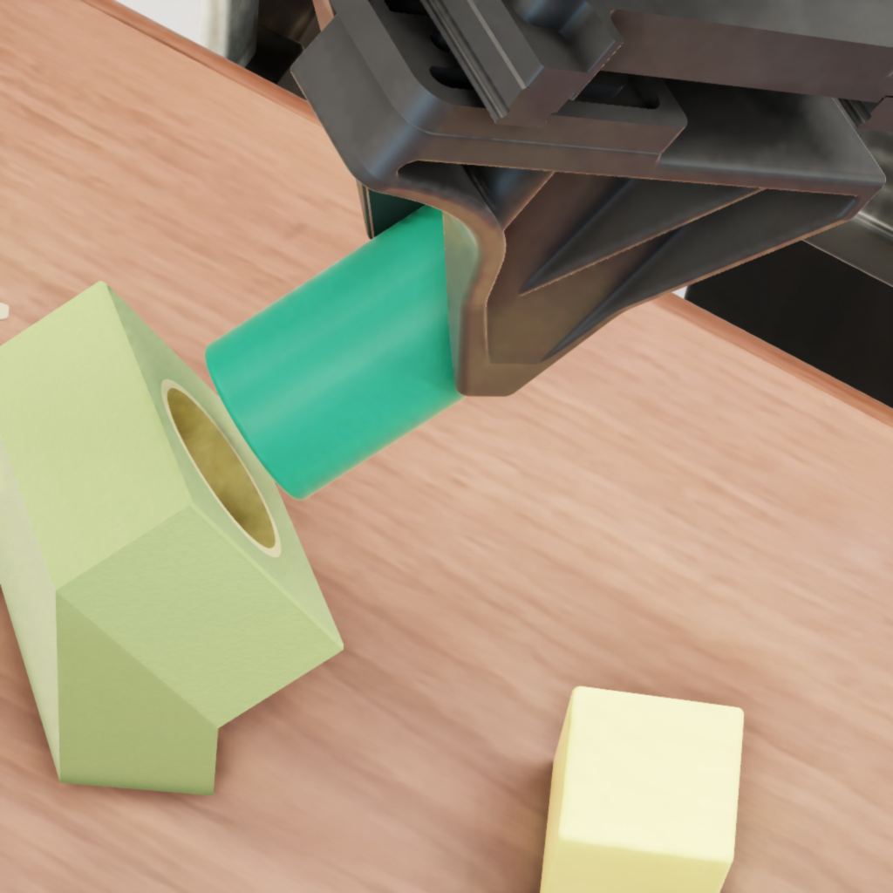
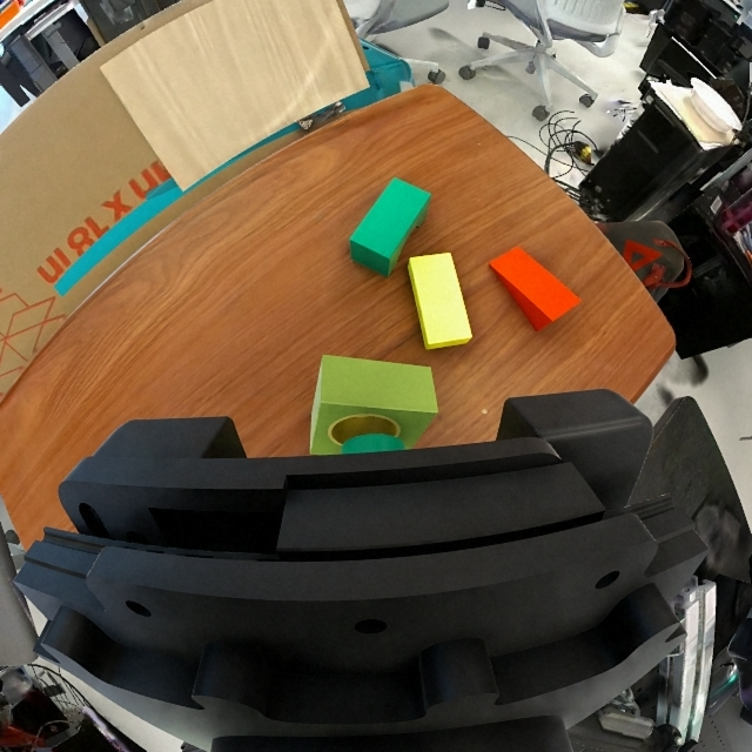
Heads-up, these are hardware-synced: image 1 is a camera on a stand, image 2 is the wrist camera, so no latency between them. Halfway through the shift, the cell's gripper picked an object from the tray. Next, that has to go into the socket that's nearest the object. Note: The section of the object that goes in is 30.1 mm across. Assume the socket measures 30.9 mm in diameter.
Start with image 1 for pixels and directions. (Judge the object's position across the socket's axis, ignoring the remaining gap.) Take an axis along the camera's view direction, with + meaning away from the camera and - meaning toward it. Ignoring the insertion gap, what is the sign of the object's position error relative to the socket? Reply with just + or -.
+
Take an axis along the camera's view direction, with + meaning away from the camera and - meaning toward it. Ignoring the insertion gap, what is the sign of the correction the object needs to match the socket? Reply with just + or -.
-
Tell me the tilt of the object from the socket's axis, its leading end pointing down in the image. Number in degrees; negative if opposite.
-1
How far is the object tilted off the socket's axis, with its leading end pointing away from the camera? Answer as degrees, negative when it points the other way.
-1
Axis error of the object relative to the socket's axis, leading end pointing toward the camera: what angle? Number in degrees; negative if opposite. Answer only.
1
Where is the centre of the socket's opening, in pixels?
(221, 467)
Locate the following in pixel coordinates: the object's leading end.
(252, 424)
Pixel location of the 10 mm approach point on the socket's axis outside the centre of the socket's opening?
(272, 435)
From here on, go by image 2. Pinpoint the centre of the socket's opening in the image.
(364, 433)
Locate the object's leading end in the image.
(373, 447)
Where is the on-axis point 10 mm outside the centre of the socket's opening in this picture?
(364, 452)
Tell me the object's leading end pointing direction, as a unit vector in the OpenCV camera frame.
[-0.05, -0.81, 0.58]
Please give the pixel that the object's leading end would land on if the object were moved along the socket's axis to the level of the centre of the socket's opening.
(372, 432)
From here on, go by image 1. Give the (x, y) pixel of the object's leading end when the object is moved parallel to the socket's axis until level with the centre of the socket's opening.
(213, 449)
